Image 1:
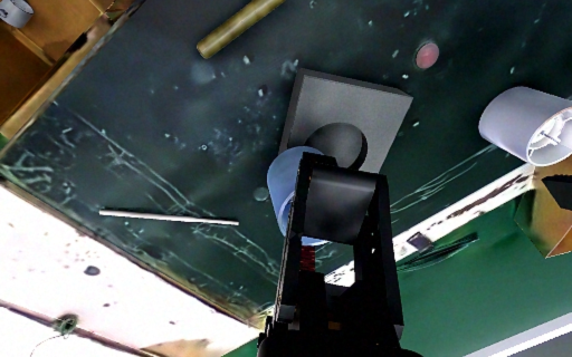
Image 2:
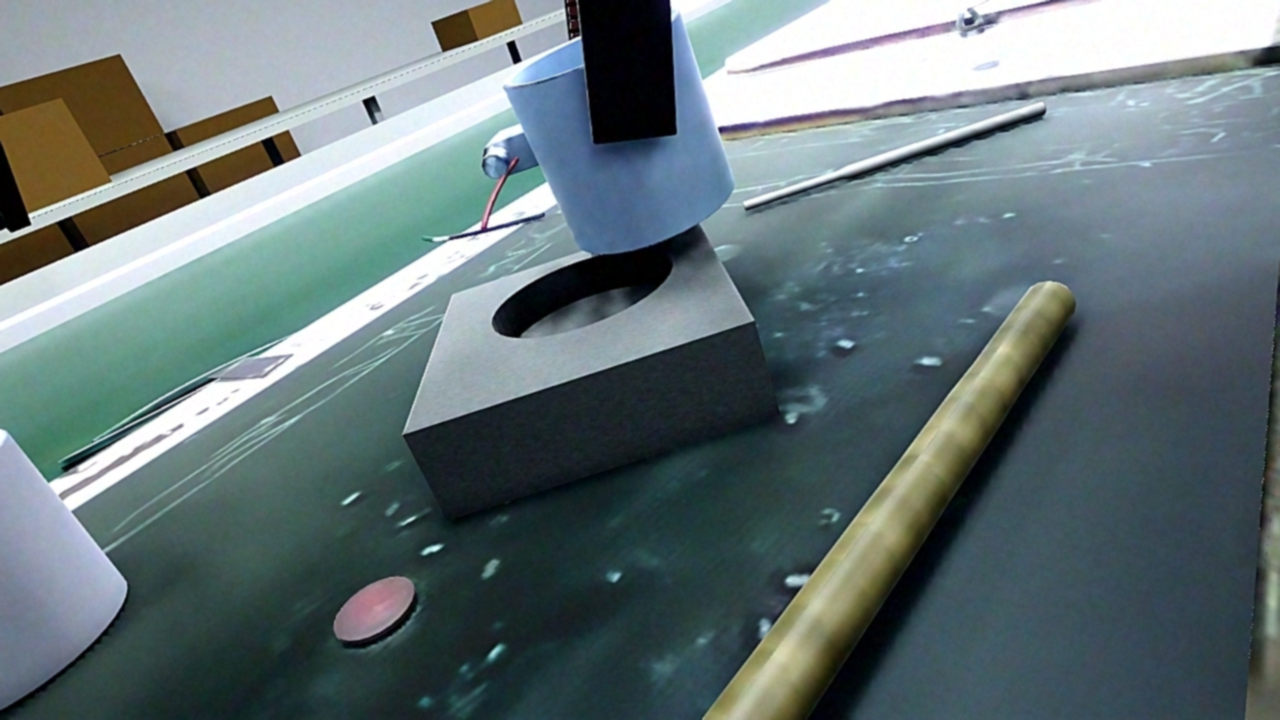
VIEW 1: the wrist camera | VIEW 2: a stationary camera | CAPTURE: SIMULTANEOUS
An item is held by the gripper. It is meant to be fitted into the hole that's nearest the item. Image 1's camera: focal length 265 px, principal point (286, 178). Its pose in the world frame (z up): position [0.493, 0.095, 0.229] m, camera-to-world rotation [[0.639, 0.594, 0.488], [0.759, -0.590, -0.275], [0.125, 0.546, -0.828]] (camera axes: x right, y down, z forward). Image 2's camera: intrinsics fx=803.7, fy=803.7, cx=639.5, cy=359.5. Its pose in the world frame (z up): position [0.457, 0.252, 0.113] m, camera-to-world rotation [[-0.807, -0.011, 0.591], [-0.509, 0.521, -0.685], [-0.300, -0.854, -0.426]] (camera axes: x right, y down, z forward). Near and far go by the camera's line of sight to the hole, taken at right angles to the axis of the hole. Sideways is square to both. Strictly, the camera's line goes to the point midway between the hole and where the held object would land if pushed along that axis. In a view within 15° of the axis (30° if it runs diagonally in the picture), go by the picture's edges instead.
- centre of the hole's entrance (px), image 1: (334, 154)
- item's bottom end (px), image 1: (299, 176)
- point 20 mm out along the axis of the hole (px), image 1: (341, 166)
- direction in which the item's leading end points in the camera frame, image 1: [-0.21, -0.49, 0.85]
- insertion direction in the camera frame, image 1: [-0.12, -0.55, 0.83]
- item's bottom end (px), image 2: (654, 210)
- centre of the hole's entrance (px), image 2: (581, 290)
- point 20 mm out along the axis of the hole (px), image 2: (559, 232)
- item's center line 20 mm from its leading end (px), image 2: (632, 155)
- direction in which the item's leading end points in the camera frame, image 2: [0.36, 0.80, 0.49]
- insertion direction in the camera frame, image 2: [0.30, 0.85, 0.43]
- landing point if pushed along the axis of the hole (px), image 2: (664, 243)
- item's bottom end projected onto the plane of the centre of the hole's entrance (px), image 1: (296, 169)

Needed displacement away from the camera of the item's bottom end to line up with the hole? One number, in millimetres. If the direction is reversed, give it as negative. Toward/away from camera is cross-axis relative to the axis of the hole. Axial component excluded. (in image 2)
-18

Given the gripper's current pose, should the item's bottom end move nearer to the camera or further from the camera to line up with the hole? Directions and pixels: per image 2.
nearer

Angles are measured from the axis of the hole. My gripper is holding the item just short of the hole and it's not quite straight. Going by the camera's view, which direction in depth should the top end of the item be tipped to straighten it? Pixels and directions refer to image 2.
Away from the camera

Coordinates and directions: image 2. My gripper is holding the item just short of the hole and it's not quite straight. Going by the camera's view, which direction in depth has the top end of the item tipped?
Toward the camera

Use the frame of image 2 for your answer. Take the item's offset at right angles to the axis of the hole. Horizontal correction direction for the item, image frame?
left

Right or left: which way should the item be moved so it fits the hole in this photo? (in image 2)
left

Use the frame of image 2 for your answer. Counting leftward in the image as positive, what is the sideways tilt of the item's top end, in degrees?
4°

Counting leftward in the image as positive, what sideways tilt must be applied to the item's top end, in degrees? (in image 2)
-4°

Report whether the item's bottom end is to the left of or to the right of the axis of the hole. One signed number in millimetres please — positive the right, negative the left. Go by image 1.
-35

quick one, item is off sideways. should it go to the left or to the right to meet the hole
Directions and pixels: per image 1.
to the right
